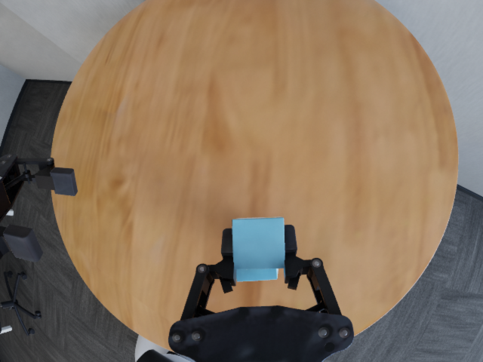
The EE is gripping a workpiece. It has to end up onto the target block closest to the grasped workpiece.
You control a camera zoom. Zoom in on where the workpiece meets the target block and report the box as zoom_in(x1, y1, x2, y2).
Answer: zoom_in(170, 130, 340, 300)
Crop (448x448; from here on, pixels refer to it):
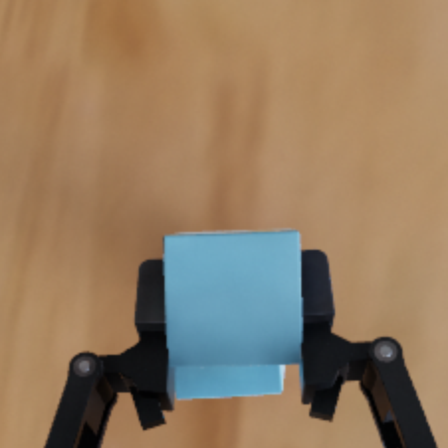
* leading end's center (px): (236, 286)
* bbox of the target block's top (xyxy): [165, 287, 283, 400]
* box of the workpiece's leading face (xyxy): [178, 228, 294, 341]
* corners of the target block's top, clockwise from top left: (165, 296), (274, 287), (283, 393), (175, 400)
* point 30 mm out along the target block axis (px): (208, 371)
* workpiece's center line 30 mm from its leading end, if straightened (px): (223, 300)
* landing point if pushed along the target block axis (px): (237, 284)
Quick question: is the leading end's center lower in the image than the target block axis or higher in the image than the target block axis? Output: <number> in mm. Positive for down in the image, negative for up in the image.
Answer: -17.3
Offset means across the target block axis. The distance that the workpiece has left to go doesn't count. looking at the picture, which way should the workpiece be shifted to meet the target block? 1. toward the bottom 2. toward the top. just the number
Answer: 1
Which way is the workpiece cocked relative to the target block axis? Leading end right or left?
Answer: left
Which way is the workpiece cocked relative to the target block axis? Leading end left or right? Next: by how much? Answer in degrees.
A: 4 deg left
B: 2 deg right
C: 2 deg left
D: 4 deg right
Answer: A
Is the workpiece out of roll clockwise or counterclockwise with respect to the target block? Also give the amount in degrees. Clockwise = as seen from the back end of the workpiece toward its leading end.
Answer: clockwise, 4 deg
